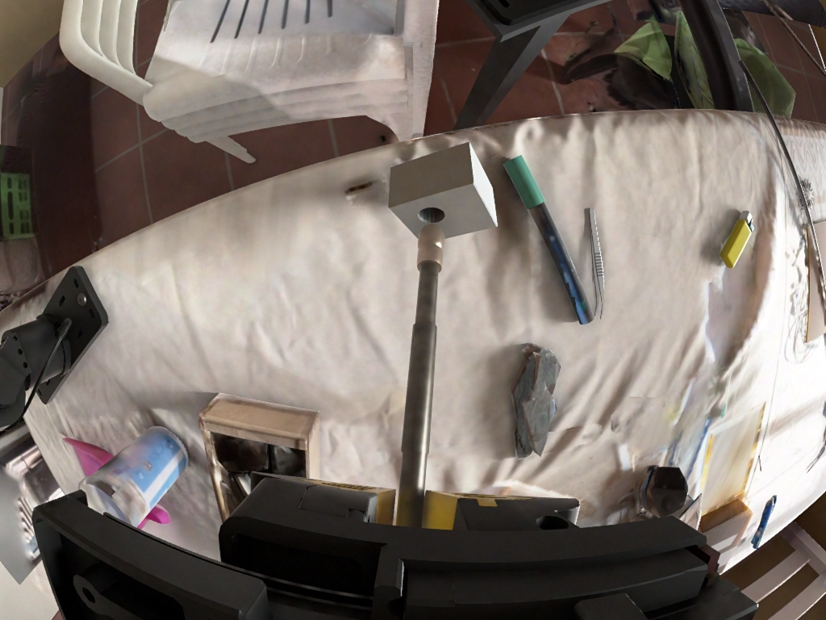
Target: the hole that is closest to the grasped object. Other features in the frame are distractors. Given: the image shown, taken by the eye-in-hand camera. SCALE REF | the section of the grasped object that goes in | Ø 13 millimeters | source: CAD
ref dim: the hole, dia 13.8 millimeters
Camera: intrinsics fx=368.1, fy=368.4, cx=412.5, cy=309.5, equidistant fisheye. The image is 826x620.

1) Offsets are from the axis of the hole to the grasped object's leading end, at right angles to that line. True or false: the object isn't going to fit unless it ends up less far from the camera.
True

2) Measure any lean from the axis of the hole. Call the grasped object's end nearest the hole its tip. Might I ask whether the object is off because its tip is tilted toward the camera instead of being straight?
No

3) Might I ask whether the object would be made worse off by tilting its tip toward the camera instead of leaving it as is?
No

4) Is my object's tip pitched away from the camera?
Yes.

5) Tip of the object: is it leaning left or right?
Right.
